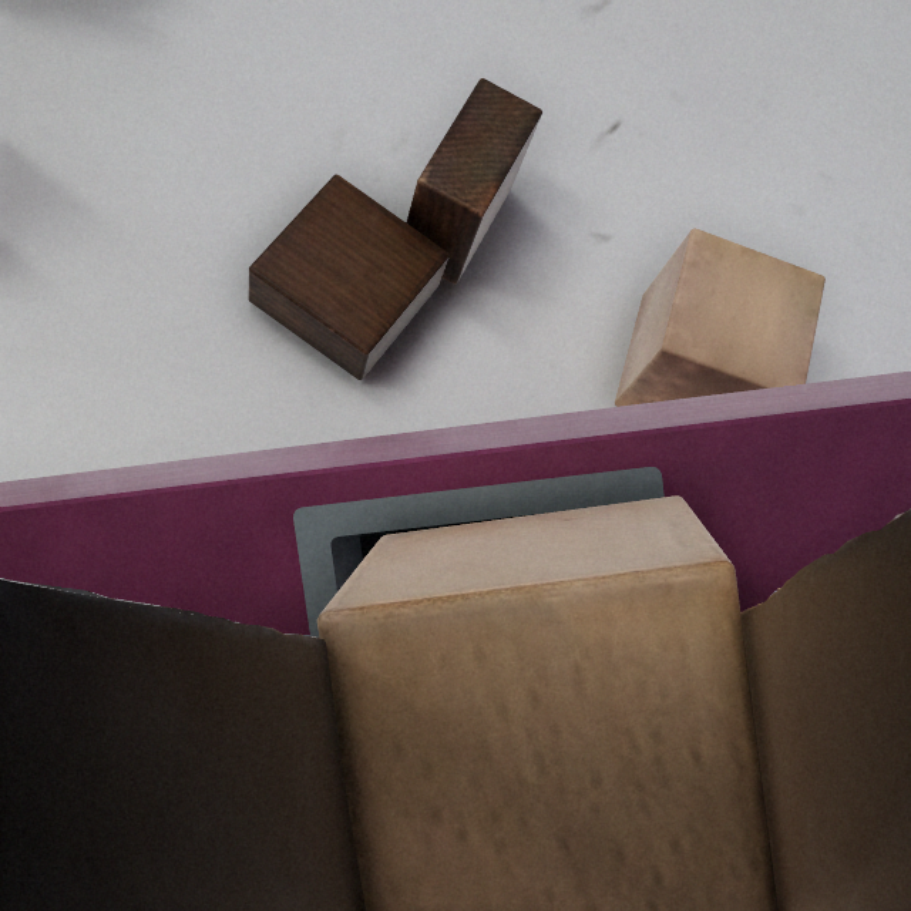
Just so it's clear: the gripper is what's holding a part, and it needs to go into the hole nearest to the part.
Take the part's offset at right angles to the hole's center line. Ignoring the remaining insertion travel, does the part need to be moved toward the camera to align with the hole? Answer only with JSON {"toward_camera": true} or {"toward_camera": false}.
{"toward_camera": false}
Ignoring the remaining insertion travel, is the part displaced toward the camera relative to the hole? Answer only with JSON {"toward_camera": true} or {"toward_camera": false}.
{"toward_camera": true}
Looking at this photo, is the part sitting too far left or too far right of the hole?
It's sitting too far right.
